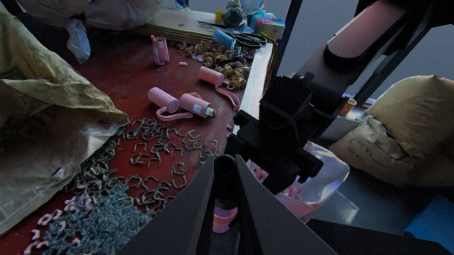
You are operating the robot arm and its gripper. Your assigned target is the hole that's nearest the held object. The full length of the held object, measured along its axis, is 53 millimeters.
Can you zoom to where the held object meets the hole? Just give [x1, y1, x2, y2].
[160, 130, 280, 250]
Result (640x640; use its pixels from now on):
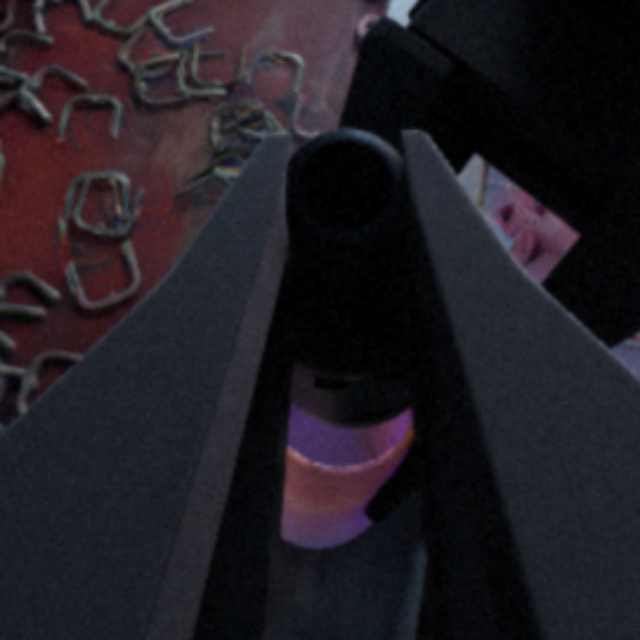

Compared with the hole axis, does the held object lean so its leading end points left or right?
right

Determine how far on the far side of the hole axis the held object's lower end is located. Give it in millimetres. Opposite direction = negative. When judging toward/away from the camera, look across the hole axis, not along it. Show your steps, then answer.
Leading end at (353, 333), hole at (340, 381)
Gap along the axis ≈ 28.2 mm
Pushed straight in, it lands at (337, 395)
Its miss has a component of 13.7 px to the near side
Scale that way ≈ 5.78 px/mm
Offset = 13.7 / 5.78 = 2.4 mm
Answer: -2.4

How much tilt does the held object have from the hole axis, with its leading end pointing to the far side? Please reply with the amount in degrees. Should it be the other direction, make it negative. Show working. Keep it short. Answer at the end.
If it were straight, the held object would be seen about 22° from end-on
It's seen about 17° from end-on
Its rear end leans 22 - 17 = 5° to the near side, so its leading end points to the far side
Answer: 5
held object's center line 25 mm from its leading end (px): (349, 276)
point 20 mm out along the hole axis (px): (351, 339)
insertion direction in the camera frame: [-0.10, 0.67, 0.74]
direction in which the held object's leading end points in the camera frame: [0.01, 0.61, 0.79]
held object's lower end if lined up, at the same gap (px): (356, 319)
